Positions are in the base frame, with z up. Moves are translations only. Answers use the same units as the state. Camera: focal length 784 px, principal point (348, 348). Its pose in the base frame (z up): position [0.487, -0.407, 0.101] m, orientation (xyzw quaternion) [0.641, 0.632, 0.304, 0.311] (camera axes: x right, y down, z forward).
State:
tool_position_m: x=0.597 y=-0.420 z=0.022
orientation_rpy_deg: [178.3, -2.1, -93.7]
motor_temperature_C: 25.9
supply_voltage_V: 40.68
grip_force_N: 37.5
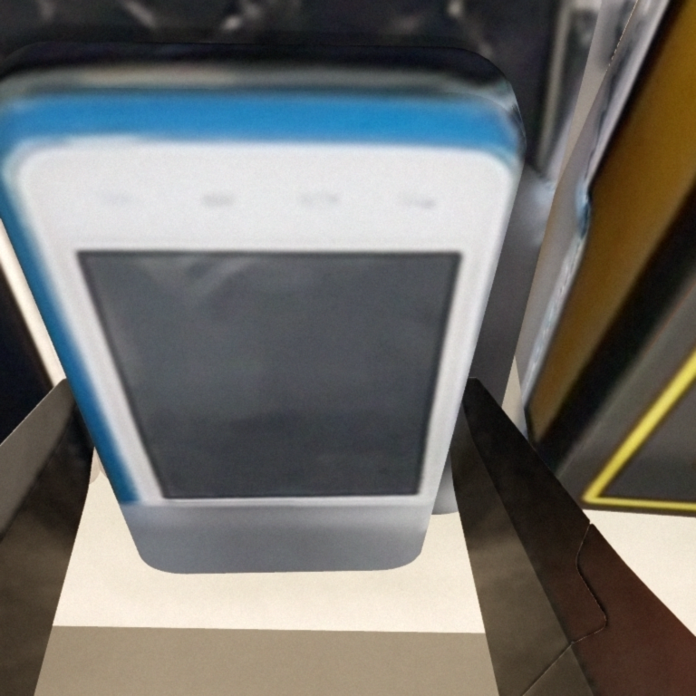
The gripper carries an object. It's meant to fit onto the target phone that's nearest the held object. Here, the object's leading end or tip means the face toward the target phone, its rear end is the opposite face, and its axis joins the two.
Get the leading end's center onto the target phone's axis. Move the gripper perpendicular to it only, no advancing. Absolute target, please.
x=0.588 y=-0.416 z=0.022
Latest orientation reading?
[178.3, -2.1, -93.7]
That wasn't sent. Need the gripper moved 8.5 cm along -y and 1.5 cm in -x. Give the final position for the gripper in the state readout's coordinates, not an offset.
x=0.582 y=-0.505 z=0.022
